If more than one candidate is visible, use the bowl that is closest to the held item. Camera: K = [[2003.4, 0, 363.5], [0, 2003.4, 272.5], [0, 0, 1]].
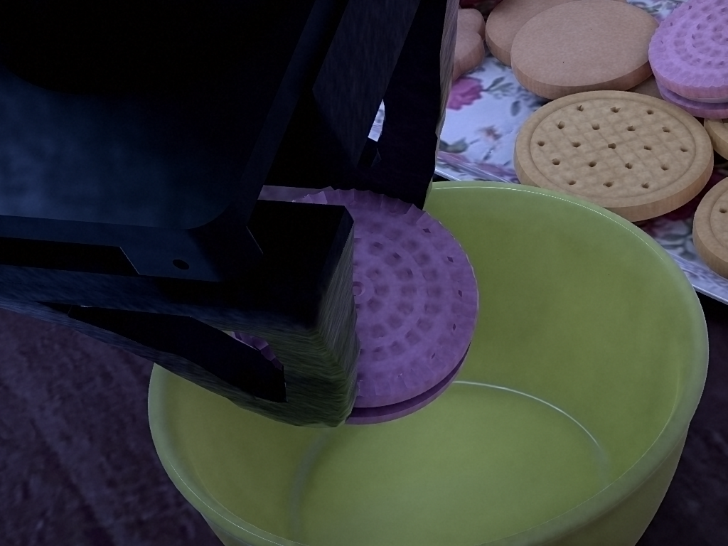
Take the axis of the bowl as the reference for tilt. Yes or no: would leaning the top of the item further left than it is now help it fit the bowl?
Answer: yes
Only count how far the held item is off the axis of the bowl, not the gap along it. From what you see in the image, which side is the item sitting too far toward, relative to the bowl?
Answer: The left
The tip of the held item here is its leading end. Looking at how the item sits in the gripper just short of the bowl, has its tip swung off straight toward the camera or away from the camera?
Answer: Its tip has swung 20° away from the camera.
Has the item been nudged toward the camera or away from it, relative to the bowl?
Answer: Toward it
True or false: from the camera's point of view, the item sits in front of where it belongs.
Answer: True
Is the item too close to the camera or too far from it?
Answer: Too close
